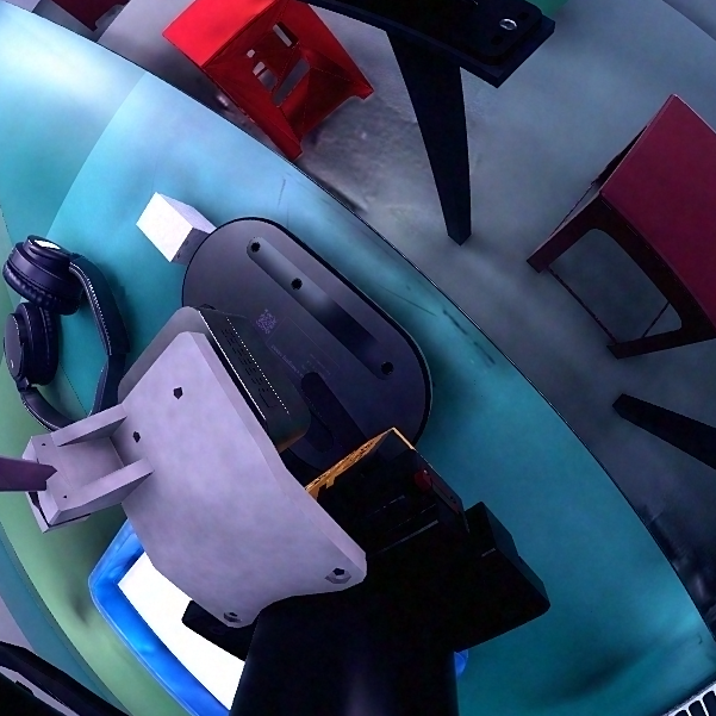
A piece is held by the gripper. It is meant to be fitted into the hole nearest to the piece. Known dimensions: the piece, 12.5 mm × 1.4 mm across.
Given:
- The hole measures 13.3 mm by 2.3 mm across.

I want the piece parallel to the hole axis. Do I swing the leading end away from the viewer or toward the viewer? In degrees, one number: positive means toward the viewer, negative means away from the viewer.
-3
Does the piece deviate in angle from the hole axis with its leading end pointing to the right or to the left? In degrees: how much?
right, 9°
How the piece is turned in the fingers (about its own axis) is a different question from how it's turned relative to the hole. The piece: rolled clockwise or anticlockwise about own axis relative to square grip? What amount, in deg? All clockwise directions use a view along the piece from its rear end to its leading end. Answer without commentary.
clockwise, 28°
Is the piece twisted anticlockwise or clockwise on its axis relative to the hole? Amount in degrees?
clockwise, 28°
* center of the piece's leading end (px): [305, 374]
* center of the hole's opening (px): [182, 249]
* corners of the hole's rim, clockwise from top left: [187, 240], [189, 241], [178, 258], [176, 257]
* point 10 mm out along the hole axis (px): [190, 258]
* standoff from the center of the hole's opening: 115.9 mm
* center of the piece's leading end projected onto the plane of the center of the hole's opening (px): [183, 248]
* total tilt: 10°
